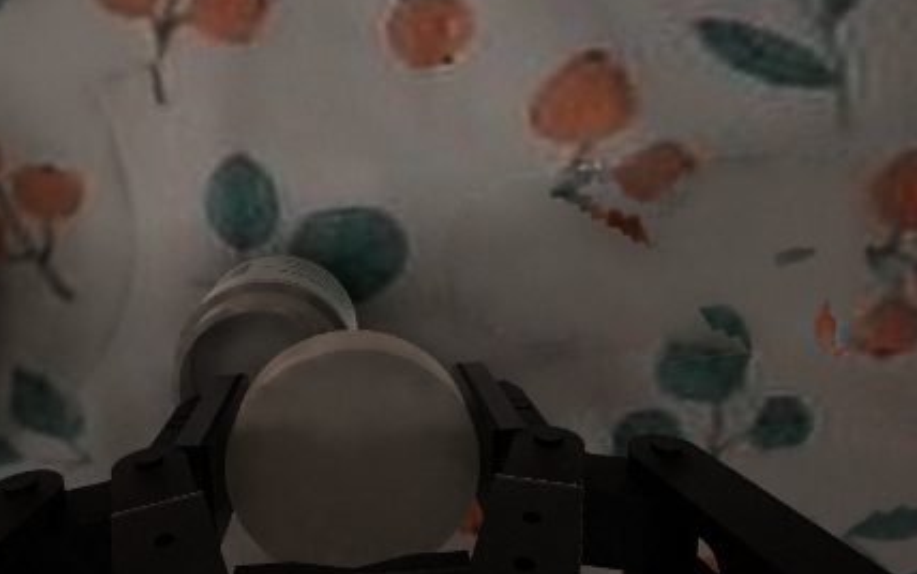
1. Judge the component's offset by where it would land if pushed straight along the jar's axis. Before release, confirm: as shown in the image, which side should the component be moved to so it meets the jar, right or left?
Left

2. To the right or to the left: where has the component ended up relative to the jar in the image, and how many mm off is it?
To the right, 23 mm
